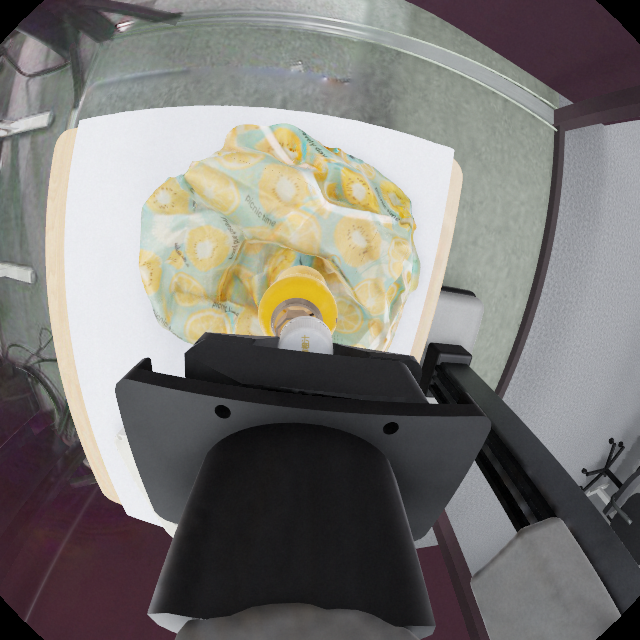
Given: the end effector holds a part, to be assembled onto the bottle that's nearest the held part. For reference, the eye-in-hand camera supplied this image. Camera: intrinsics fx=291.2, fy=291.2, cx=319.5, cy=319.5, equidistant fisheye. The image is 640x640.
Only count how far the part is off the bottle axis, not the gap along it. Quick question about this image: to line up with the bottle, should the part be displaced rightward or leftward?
It should be displaced leftward.
